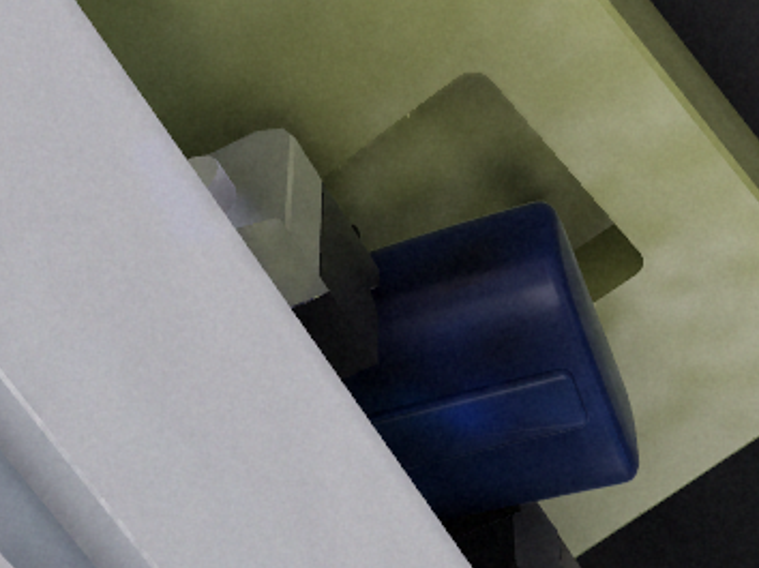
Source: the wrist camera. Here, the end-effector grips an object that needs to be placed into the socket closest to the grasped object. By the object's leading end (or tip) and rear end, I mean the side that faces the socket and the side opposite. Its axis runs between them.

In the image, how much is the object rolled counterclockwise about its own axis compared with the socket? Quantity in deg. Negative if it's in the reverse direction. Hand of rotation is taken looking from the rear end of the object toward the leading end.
-16
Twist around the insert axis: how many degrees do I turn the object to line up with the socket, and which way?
16°, counterclockwise
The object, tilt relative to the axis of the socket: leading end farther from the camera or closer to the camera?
farther
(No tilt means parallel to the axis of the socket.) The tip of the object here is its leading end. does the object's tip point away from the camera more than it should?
yes
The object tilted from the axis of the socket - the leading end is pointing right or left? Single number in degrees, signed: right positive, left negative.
+13
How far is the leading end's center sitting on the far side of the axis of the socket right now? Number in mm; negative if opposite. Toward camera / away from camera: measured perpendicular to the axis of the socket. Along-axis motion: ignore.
0
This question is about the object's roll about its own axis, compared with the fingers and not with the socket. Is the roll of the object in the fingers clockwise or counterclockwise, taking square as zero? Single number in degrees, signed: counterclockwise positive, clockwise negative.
-9
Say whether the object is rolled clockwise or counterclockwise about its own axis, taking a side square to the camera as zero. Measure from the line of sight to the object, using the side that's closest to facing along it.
counterclockwise
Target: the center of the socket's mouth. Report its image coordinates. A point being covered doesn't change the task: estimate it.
(378, 301)
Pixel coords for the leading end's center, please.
(390, 348)
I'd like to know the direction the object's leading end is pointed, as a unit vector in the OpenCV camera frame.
[0.03, -0.60, 0.80]
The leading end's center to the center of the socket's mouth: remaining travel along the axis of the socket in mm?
7 mm
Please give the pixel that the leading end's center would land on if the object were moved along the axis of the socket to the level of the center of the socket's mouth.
(376, 302)
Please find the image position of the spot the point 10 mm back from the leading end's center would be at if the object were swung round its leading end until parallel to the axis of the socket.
(412, 418)
